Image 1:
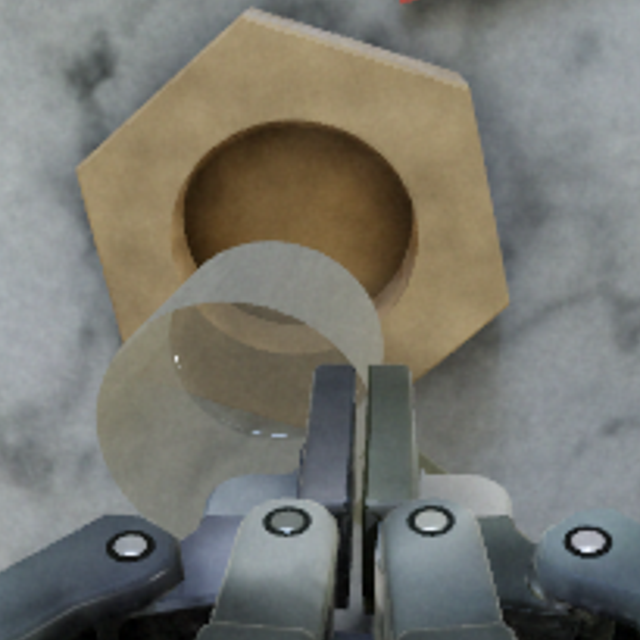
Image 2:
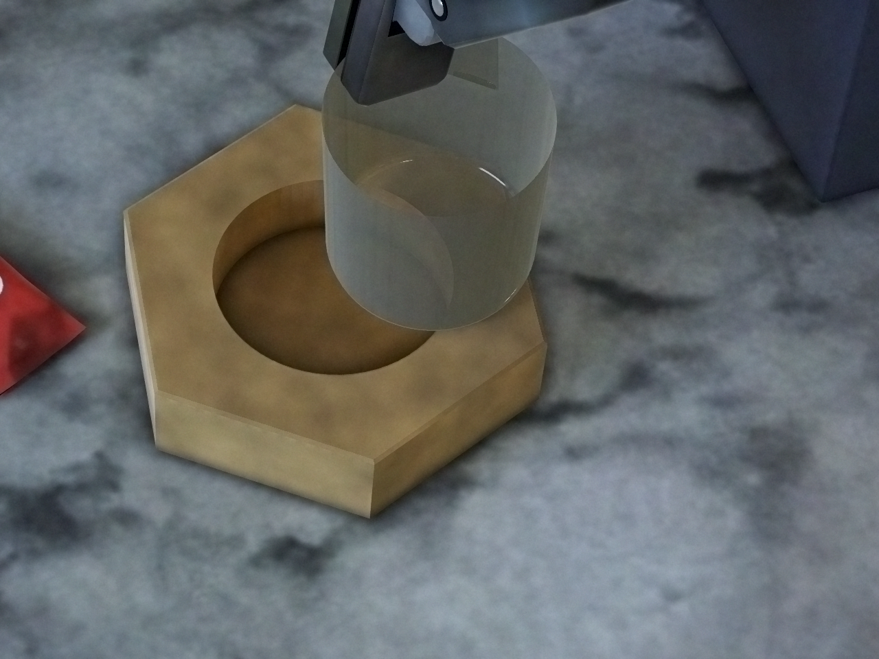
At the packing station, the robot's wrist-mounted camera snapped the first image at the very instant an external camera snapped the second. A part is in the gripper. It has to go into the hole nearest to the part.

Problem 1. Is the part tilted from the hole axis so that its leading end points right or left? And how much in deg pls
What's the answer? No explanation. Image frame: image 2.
1.2° right

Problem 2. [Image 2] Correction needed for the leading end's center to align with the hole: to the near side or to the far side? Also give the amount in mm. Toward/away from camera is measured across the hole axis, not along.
8.0 mm to the near side

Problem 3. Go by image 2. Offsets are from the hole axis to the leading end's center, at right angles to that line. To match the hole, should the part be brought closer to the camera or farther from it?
Closer

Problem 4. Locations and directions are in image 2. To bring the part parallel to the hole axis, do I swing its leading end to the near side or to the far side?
near side

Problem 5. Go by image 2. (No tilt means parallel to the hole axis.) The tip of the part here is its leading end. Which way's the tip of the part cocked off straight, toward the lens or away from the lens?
Away

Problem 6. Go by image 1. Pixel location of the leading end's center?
[275, 341]

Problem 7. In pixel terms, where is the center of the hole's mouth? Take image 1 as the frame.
[293, 241]

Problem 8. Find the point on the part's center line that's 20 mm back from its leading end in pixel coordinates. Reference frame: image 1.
[260, 375]

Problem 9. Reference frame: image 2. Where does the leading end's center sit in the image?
[430, 243]

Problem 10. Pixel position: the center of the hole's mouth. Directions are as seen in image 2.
[333, 274]

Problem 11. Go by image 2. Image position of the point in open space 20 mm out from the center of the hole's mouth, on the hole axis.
[336, 216]

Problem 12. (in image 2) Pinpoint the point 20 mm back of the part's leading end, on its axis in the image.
[434, 192]

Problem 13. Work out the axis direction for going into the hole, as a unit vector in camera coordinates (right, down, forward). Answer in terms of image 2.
[-0.06, 0.57, 0.82]

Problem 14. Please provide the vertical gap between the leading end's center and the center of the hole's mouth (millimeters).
2.8

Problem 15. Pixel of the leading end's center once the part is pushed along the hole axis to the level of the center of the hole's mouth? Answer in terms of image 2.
[429, 251]

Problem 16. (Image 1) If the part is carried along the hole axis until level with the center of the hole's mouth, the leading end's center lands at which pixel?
[276, 335]
